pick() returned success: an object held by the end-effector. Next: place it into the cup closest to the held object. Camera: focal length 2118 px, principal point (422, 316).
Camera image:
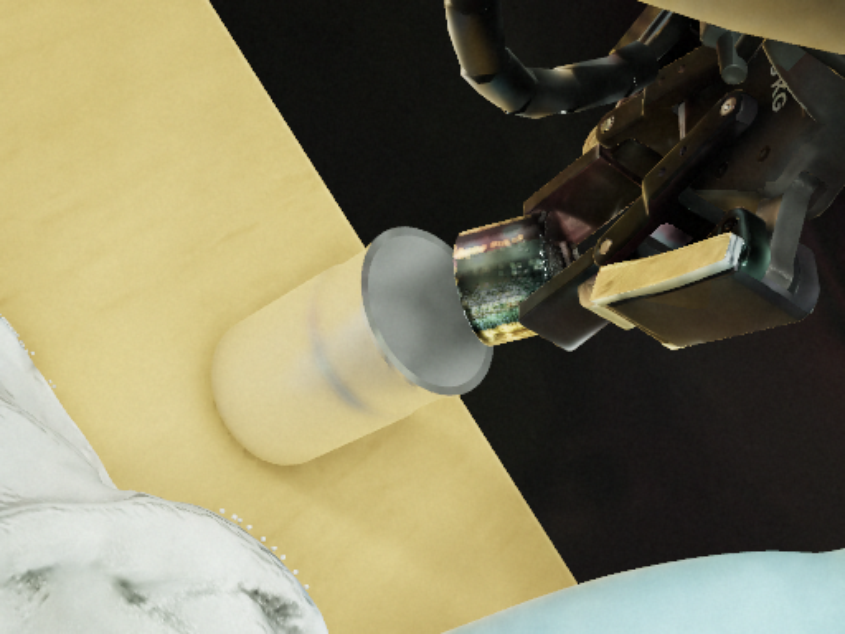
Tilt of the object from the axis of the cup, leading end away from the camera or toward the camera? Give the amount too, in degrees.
Toward, 19 degrees

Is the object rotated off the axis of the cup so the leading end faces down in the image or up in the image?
Up

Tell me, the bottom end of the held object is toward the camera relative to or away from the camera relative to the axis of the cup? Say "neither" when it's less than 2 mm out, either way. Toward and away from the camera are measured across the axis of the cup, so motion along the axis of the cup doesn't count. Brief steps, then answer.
Leading end at (475, 289), cup at (428, 310)
Gap along the axis ≈ 15.6 mm
Pushed straight in, it lands at (442, 306)
Its miss has a component of 14.7 px away from the camera
Scale that way ≈ 2.01 px/mm
Offset = 14.7 / 2.01 = 7.3 mm
=> Away

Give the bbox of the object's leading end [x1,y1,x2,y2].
[451, 232, 499, 346]

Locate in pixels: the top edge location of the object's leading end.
(459, 232)

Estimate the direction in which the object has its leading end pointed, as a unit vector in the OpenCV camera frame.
[-0.90, 0.23, 0.36]

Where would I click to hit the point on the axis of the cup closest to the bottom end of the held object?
(461, 293)
